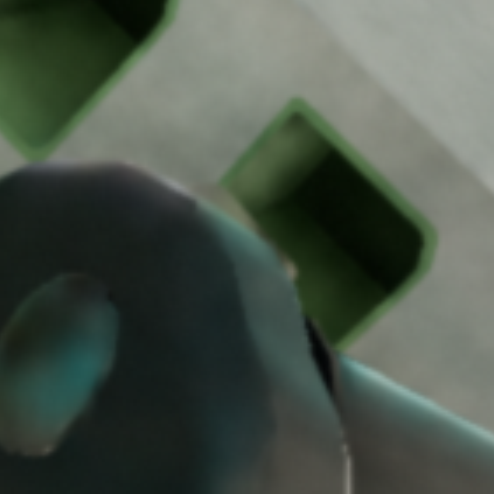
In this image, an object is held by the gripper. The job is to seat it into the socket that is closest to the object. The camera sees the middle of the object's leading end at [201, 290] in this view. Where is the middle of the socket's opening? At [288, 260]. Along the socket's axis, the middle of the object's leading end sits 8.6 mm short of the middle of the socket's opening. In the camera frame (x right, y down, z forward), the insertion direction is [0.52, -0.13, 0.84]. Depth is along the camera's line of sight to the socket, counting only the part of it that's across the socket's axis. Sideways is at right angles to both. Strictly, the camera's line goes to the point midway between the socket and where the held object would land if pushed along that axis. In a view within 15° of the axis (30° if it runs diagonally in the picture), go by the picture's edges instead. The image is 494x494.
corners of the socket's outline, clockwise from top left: [296, 108], [437, 247], [280, 409], [149, 273]
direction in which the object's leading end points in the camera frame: [0.56, 0.06, 0.83]
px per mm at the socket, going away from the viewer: 9.4
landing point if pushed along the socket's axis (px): [238, 269]
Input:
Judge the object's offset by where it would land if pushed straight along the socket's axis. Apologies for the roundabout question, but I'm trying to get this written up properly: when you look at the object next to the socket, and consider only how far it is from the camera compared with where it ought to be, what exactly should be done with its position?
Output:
Move it closer to the camera
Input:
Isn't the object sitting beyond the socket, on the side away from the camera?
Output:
Yes
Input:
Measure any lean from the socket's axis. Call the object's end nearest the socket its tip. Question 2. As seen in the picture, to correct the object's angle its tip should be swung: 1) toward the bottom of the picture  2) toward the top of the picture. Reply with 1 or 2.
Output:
2
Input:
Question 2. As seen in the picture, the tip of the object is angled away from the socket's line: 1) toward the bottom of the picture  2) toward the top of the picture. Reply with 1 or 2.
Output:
1
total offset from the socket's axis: 5.4 mm
